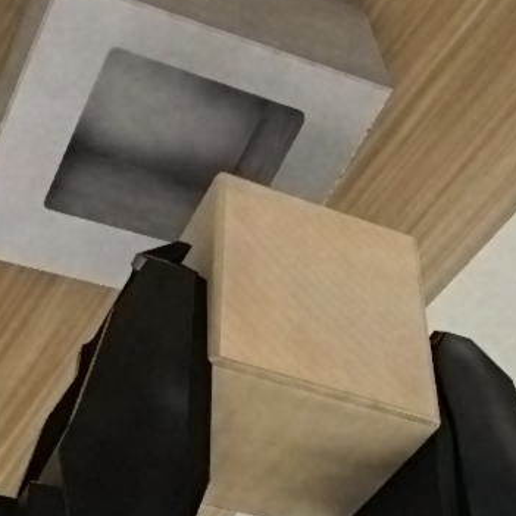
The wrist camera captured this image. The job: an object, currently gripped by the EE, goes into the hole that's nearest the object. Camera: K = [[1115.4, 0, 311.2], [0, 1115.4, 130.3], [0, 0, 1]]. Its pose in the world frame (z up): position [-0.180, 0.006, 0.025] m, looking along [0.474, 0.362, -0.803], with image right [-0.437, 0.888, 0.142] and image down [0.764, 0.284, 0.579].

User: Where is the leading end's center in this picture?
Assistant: (278, 270)

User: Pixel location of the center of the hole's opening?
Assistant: (175, 159)

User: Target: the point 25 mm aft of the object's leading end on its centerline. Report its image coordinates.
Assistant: (279, 421)

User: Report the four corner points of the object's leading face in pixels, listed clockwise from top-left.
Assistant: (218, 169), (424, 235), (327, 356), (138, 304)

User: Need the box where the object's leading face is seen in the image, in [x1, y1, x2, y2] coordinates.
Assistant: [138, 169, 424, 356]

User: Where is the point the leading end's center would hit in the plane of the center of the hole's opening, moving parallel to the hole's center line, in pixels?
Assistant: (261, 174)

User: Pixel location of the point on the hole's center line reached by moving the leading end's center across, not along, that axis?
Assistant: (182, 257)

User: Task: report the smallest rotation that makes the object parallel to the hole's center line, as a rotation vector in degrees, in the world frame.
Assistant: [-3, -8, 0]

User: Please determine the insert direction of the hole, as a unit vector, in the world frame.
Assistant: [0.00, 0.00, -1.00]

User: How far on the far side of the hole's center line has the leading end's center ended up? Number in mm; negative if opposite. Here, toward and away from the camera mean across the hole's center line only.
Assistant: +5

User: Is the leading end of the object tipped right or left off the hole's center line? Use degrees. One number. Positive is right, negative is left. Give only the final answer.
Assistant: +7

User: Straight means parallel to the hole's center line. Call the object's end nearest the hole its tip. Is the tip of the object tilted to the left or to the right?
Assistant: The tip is tilted to the right.

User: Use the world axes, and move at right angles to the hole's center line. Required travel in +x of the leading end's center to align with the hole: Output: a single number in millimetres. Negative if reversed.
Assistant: +2

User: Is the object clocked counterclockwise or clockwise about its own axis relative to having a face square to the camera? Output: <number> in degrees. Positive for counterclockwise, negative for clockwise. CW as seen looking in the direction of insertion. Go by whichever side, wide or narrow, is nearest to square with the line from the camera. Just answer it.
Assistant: -25

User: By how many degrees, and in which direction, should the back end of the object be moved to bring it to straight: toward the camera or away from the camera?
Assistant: 6°, toward the camera

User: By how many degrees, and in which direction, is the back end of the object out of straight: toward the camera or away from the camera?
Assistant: 6°, away from the camera
